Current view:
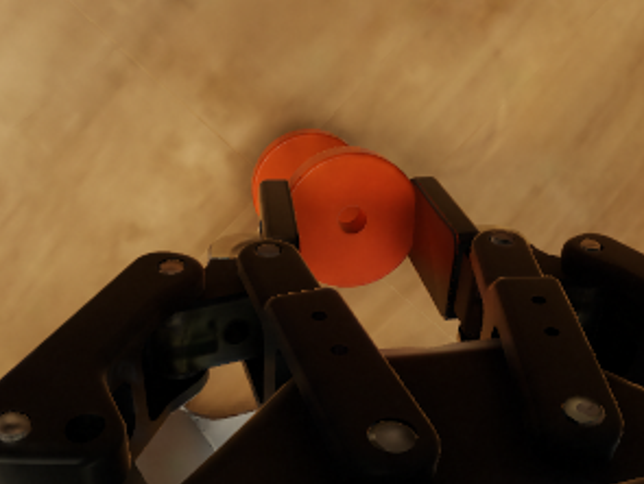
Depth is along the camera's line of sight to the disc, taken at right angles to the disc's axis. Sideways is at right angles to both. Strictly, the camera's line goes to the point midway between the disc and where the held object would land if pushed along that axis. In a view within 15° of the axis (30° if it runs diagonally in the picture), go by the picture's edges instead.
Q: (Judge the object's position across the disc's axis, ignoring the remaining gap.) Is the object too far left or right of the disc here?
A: right
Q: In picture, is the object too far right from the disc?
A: Yes
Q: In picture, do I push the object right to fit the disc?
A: No
